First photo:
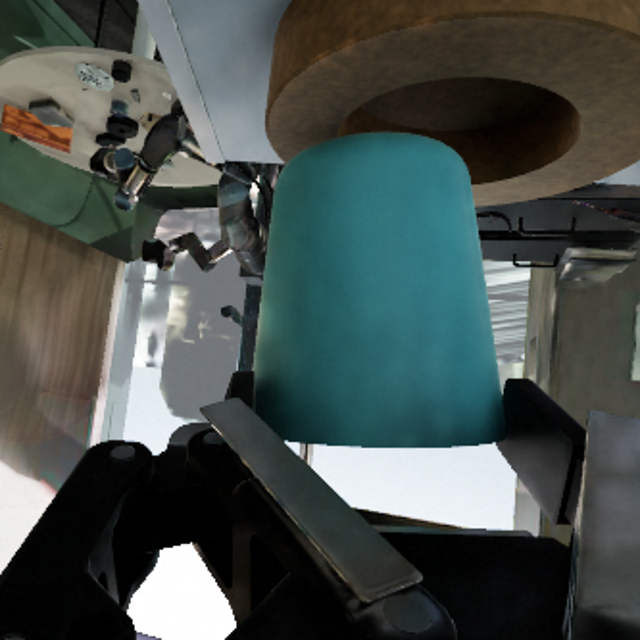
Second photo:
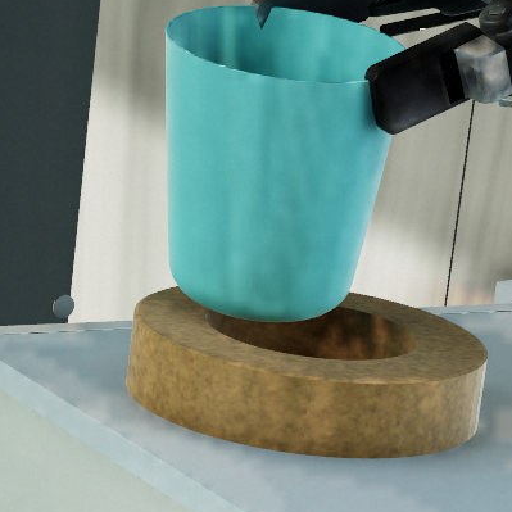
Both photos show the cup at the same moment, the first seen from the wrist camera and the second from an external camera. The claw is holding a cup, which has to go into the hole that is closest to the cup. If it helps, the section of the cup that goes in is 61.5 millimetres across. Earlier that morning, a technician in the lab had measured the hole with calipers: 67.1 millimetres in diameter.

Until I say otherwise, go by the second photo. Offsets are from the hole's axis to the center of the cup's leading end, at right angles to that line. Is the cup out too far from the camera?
Yes
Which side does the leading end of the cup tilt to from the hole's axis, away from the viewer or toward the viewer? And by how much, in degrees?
Away, 7 degrees
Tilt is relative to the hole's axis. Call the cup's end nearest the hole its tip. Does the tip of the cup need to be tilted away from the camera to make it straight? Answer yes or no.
no
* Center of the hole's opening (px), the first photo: (451, 142)
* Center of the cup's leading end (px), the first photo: (368, 159)
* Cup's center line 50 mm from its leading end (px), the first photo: (369, 318)
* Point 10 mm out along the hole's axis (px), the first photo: (448, 174)
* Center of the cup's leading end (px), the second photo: (257, 296)
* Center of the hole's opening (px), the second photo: (311, 328)
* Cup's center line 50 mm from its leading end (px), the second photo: (275, 148)
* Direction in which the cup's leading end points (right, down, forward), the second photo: [-0.13, 0.90, 0.40]
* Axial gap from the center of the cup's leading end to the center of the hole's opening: 4.0 mm
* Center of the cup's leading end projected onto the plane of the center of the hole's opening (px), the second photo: (256, 308)
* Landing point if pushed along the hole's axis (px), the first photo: (369, 147)
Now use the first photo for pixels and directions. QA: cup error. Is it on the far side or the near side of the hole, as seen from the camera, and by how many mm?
Far side, 3.2 mm
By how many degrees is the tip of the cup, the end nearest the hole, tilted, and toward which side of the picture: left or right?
5° to the left
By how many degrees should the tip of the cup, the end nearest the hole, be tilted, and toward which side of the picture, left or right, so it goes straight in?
5° to the right
